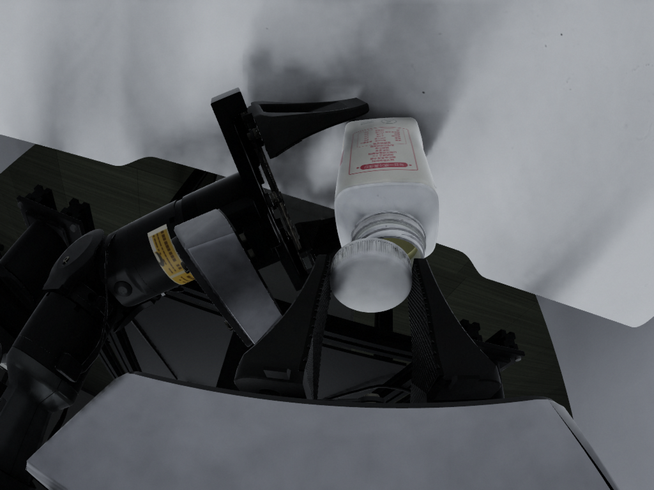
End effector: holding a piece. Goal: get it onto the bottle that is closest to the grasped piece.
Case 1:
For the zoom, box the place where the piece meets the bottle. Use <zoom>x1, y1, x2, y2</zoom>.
<zoom>300, 160, 510, 370</zoom>
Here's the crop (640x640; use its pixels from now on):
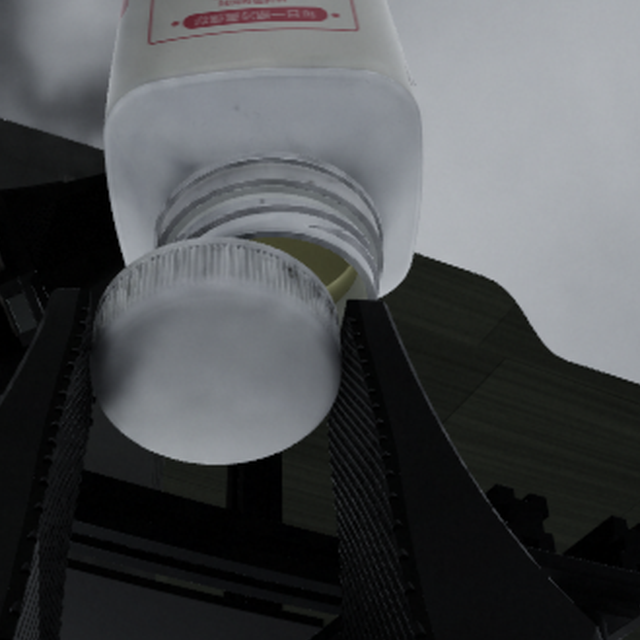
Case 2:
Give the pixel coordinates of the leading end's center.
(216, 335)
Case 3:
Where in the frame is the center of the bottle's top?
(270, 311)
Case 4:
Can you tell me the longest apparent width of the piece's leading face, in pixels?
244 px
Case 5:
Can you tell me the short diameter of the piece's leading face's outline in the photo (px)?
185 px
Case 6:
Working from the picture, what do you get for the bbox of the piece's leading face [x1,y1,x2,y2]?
[94, 235, 338, 421]
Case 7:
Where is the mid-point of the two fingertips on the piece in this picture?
(216, 334)
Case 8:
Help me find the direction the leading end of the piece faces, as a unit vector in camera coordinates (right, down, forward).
[0.11, -0.60, 0.79]
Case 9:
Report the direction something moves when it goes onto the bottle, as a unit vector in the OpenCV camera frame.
[0.11, -0.68, 0.72]
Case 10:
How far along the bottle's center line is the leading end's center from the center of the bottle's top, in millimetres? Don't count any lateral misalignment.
5.5 mm
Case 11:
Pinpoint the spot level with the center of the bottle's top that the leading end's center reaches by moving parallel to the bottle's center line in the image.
(217, 311)
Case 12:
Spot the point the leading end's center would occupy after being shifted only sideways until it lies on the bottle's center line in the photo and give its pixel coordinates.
(271, 335)
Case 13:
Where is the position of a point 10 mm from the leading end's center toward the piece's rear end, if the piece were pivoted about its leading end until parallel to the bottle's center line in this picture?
(215, 383)
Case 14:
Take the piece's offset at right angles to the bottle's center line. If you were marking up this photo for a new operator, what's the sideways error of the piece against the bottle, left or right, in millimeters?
Left, 8.9 mm
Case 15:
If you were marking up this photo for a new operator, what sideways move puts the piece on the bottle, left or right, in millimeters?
Right, 8.9 mm
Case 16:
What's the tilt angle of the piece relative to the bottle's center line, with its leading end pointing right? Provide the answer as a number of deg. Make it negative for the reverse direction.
-1
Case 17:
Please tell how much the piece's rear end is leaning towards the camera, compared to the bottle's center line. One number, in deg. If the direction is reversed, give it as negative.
6
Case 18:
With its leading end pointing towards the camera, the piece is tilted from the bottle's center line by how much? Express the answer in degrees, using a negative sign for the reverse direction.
-6
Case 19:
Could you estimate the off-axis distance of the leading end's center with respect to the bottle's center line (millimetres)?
8.9 mm
